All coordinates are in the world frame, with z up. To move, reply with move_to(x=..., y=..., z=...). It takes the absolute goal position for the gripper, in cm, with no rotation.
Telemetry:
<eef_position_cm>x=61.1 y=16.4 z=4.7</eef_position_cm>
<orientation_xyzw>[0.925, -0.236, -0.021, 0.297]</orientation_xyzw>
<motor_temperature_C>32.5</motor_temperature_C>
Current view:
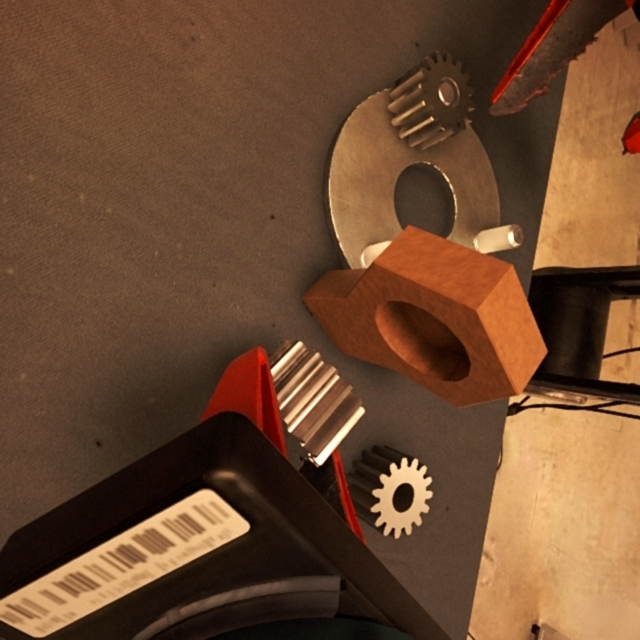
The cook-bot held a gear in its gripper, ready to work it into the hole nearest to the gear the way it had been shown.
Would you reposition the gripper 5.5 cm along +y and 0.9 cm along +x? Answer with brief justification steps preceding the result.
Now at x=61.1 y=16.4 z=4.7
Move by x=0.9 y=5.5 z=0.0
x: 61.1 + 0.9 = 62.0
y: 16.4 + 5.5 = 21.9
z: 4.7 + 0.0 = 4.7
Answer: move_to(x=62.0, y=21.9, z=4.7)
